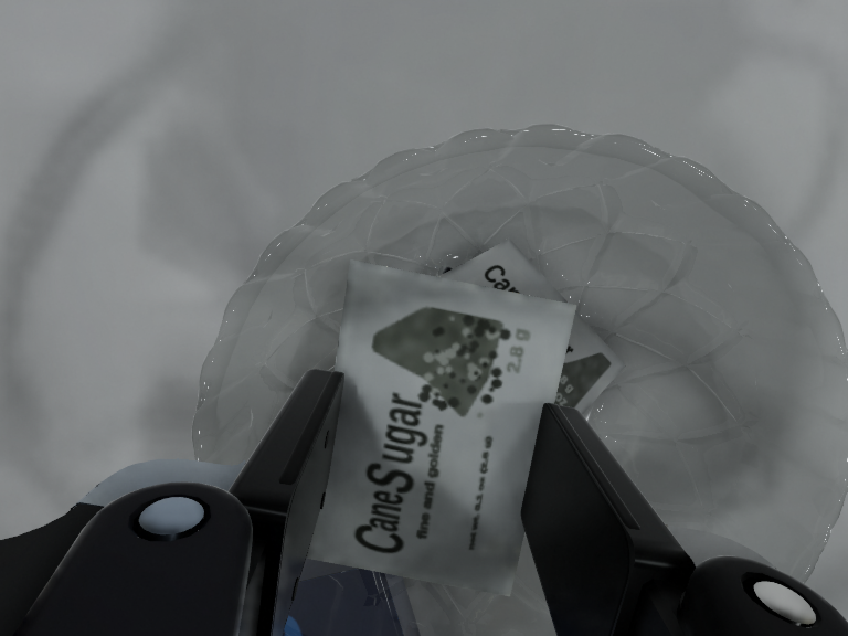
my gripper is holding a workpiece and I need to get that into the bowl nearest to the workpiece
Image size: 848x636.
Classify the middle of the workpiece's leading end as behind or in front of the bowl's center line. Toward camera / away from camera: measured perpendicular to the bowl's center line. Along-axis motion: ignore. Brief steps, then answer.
Leading end at x=436, y=439, bowl at x=523, y=474
Gap along the axis ≈ 5.1 mm
Pushed straight in, it lands at x=435, y=427
Its miss has a component of 66.2 px toward the viewer
Scale that way ≈ 4.99 px/mm
Offset = 66.2 / 4.99 = 13.3 mm
Answer: in front

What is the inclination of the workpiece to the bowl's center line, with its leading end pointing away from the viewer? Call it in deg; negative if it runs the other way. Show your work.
If it were straight, the workpiece would be seen about 26° from end-on
It's seen about 26° from end-on
Its tail end leans 26 - 26 = 0°
Answer: 0

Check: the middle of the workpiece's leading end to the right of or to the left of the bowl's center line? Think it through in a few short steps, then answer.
Leading end at x=436, y=439, bowl at x=523, y=474
Gap along the axis ≈ 5.1 mm
Pushed straight in, it lands at x=435, y=427
Its miss has a component of 74.0 px to the left
Scale that way ≈ 5.44 px/mm
Offset = 74.0 / 5.44 = 13.6 mm
Answer: left

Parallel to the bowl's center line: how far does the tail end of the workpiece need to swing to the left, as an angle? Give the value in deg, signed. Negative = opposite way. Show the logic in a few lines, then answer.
Leading end at x=436, y=439
10 mm back along its center line: x=437, y=469
If it were straight, that would be at x=438, y=469
The difference has a component of 0.6 px to the left
At about 6.56 px/mm, that's 0.6 / 6.56 = 0.1 mm
Its tail end leans asin(0.1 / 10) = 1° that way, so its leading end points to the right
Answer: -1

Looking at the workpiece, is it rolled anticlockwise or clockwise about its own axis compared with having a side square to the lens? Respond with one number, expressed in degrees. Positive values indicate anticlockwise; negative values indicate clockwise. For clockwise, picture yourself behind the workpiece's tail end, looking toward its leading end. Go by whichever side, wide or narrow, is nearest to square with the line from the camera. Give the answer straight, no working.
-13
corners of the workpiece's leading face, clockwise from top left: x=350, y=258, x=582, y=299, x=508, y=594, x=307, y=563
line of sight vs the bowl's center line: 32°
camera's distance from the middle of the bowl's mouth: 9.7 cm
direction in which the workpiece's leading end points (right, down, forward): [0.00, -0.21, 0.98]
